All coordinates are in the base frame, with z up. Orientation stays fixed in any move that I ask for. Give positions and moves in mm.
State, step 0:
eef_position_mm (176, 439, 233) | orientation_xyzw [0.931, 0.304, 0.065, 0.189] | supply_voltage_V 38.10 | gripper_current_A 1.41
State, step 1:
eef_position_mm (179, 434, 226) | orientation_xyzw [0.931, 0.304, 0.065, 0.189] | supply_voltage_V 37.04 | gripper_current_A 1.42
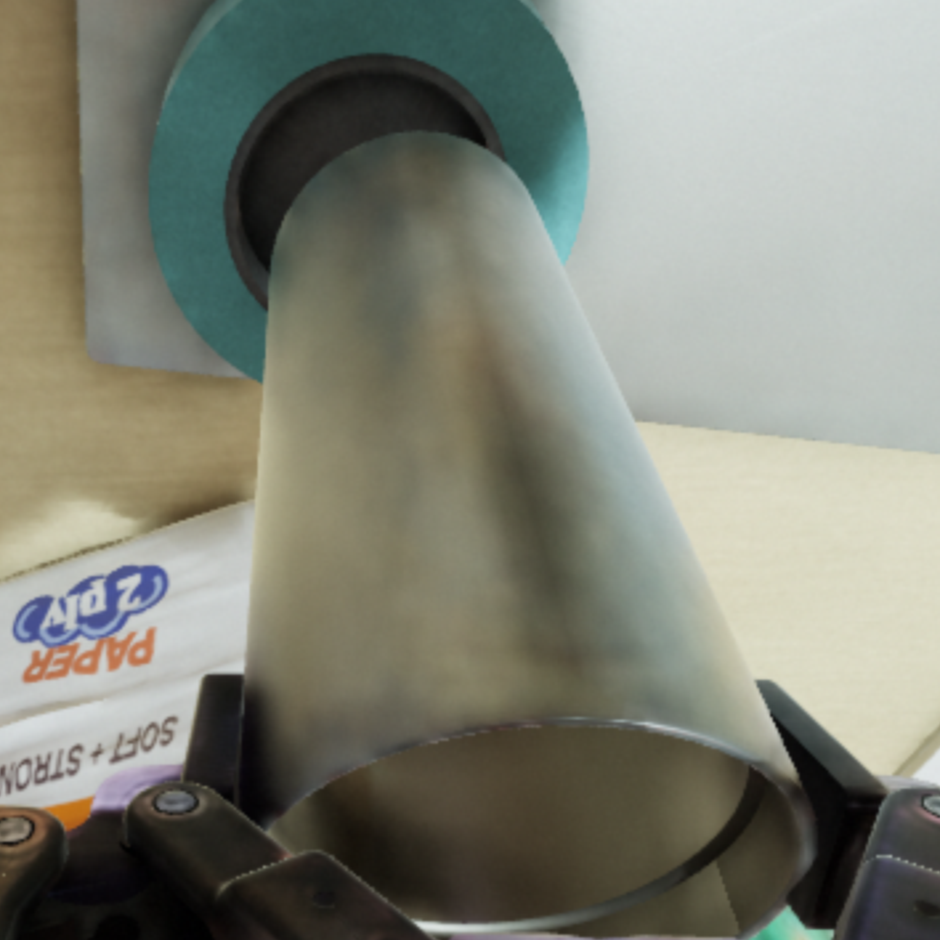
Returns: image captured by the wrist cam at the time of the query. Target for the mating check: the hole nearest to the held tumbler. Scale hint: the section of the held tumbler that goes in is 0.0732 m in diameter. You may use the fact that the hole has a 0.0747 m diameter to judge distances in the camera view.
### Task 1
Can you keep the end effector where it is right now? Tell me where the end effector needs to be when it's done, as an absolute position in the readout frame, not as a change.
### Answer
(179, 434, 226)
